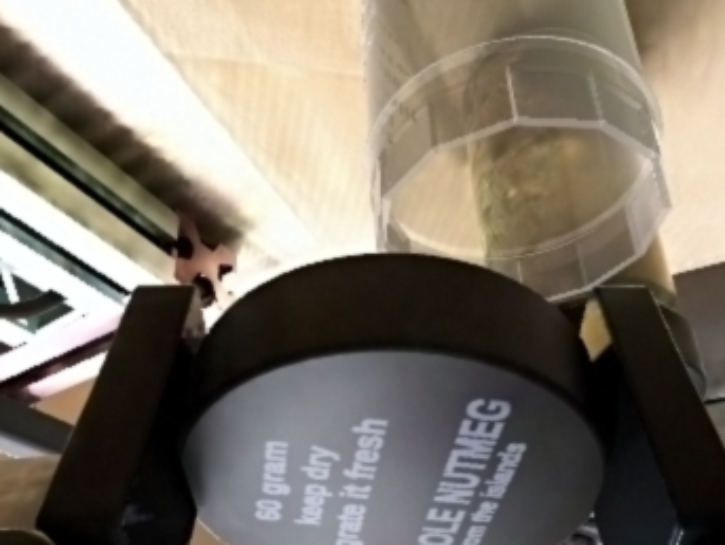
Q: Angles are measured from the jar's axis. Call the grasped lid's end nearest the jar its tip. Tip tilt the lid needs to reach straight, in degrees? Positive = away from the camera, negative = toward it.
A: -13°
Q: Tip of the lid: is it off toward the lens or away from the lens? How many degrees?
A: Away from the lens, 13°
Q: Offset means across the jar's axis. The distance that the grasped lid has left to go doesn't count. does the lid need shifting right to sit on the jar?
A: yes
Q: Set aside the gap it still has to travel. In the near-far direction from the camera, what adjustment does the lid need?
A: Move it farther from the camera.
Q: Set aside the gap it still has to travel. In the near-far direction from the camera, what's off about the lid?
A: It's too near the camera.
